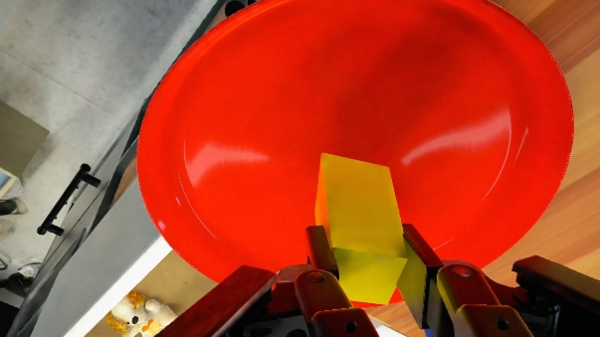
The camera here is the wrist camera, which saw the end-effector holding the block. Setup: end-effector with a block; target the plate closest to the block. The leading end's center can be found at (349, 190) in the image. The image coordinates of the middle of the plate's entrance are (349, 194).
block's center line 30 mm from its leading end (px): (359, 254)
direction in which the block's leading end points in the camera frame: [-0.03, -0.79, 0.62]
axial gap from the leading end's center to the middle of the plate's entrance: 0.0080 m
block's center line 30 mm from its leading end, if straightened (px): (359, 246)
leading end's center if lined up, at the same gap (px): (351, 207)
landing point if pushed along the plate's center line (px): (347, 177)

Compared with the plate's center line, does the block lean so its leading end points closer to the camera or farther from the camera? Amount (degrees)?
closer, 11°

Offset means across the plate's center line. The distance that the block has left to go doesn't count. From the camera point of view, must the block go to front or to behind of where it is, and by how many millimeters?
To behind, 9.9 mm

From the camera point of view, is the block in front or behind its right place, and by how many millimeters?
In front, 9.9 mm
